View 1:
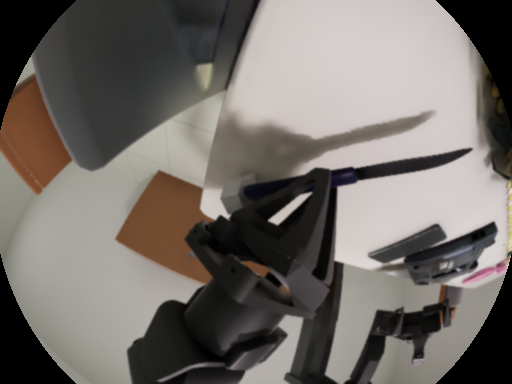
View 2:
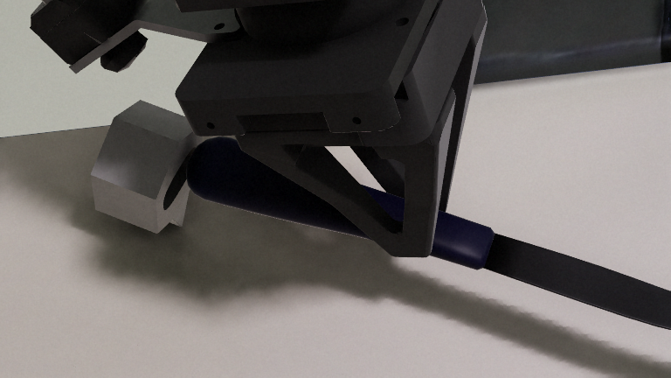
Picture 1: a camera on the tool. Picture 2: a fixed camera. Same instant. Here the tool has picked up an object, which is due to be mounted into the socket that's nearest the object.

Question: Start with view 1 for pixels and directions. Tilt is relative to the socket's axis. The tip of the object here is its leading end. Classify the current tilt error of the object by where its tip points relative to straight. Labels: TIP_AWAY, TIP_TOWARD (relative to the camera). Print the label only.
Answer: TIP_AWAY
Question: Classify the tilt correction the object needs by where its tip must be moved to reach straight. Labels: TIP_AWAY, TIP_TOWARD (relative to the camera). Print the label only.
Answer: TIP_TOWARD
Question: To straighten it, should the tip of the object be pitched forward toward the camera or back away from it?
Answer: The tip should be pitched forward toward the camera.
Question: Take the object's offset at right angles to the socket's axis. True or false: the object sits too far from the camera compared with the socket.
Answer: False
